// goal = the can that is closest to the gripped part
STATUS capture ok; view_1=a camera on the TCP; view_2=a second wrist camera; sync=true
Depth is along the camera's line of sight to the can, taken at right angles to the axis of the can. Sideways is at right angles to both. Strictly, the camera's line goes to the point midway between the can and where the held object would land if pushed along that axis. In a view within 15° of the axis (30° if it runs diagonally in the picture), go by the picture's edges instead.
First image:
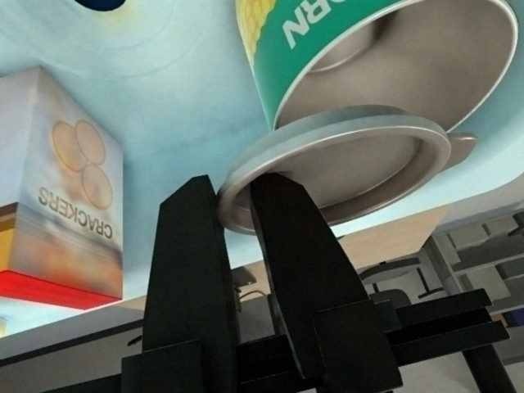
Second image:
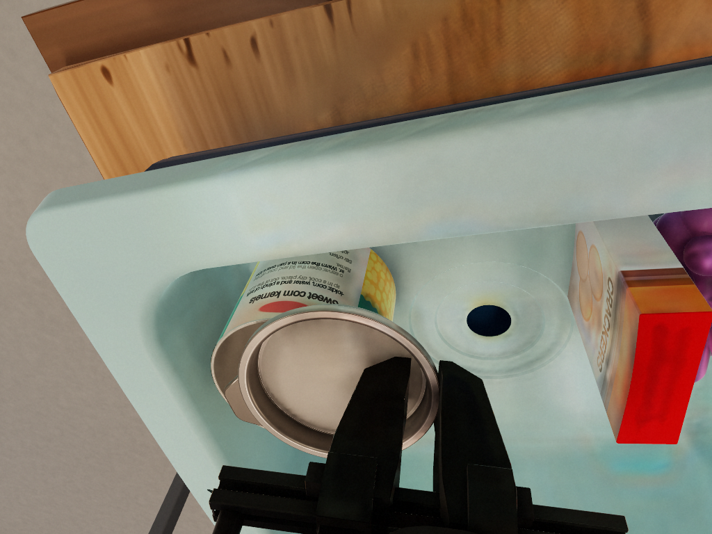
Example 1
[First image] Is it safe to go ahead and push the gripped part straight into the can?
No. Swing the gripped part's rear end 3° right and 4° closer to the camera, pivoting on its leading end. Shift the gripped part 21.4 mm right and 4.7 mm closer to the camera. Then slide it straight in.
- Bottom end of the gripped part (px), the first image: (320, 169)
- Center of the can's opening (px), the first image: (386, 112)
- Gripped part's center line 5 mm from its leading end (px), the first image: (325, 185)
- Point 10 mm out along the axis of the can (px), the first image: (402, 143)
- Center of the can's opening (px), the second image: (295, 384)
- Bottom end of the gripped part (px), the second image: (341, 373)
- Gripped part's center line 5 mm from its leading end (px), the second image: (339, 384)
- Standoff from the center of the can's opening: 4.8 mm
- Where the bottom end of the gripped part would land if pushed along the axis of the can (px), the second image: (344, 362)
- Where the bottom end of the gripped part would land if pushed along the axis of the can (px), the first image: (315, 156)
